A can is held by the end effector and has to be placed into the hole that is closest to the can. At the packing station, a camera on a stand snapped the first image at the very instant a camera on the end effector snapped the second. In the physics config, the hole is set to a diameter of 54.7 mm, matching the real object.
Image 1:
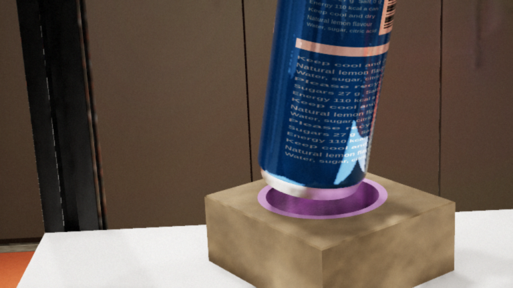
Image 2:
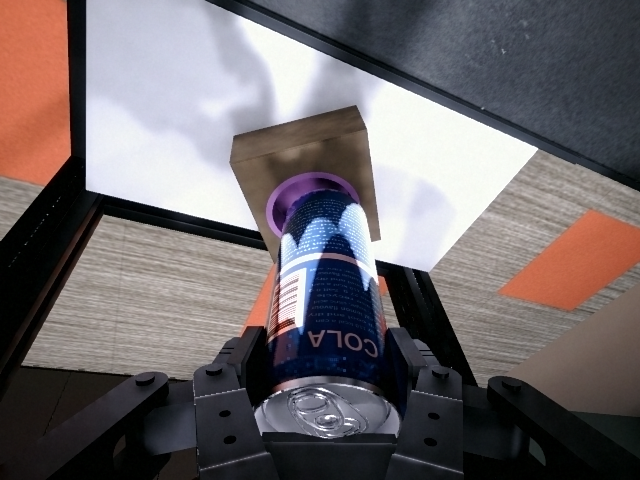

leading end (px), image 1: (309, 180)
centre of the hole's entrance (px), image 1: (322, 194)
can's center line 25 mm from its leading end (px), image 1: (316, 131)
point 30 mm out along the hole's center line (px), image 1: (320, 135)
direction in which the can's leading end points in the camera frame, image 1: [-0.12, 0.92, 0.36]
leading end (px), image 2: (325, 220)
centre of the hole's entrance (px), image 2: (313, 212)
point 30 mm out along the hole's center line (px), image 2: (318, 243)
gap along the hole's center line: 8.9 mm
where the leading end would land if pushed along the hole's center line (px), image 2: (323, 211)
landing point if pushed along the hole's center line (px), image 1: (310, 197)
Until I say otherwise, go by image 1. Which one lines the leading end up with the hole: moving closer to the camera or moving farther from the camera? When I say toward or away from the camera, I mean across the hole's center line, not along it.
farther
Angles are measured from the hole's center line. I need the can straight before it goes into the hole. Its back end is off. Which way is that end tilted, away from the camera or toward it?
Toward the camera.
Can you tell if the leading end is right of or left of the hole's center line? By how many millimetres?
5.9 mm left
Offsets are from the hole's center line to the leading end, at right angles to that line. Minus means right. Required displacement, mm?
-5.9 mm
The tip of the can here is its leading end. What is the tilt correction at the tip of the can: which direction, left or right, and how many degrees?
Right, 9°
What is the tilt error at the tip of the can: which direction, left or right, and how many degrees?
Left, 9°
